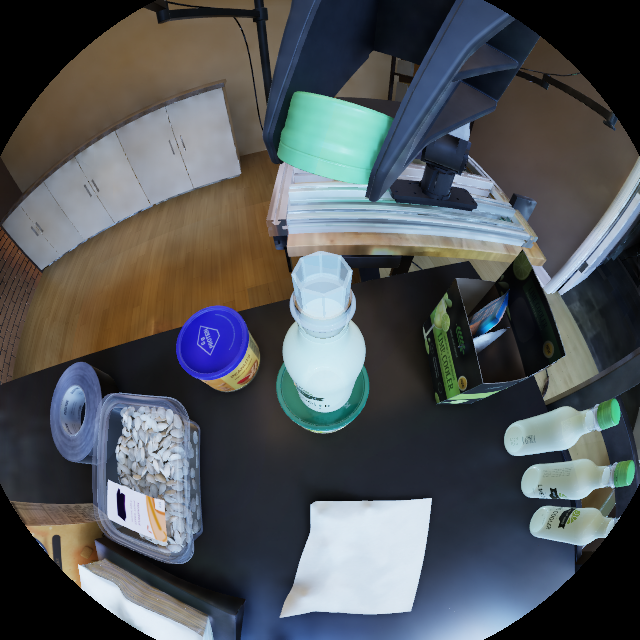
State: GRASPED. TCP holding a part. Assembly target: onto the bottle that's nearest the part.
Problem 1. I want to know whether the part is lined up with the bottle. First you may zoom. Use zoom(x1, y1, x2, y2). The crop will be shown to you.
zoom(180, 70, 450, 340)
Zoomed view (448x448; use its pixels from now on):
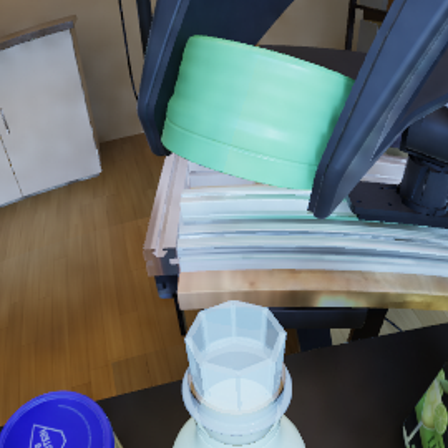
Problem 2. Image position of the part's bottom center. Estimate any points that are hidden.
[246, 155]
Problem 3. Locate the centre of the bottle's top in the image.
[235, 335]
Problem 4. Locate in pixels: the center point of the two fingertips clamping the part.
[238, 163]
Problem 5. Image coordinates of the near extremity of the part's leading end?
[253, 182]
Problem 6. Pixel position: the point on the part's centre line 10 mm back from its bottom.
[265, 95]
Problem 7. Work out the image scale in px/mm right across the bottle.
4.9
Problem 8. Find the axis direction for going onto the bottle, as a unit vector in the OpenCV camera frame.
[0.02, 0.49, 0.87]
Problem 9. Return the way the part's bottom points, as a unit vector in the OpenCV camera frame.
[-0.26, 0.61, 0.75]
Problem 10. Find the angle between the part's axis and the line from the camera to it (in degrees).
76
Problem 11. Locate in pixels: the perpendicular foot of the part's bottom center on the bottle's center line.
[230, 170]
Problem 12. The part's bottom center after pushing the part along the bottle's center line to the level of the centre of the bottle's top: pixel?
[246, 316]
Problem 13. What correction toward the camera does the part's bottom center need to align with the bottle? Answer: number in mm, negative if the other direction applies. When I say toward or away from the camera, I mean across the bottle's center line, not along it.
5
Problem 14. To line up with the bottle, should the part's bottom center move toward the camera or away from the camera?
Toward
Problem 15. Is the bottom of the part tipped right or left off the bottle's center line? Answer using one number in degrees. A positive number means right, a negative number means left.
-16
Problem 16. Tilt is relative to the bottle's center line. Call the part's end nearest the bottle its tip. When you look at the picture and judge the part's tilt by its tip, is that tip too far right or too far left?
The tip is too far left.
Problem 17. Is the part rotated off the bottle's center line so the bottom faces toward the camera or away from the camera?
Toward
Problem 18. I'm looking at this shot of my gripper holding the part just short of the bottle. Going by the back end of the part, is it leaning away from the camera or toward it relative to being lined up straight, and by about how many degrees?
Away from the camera, 10°
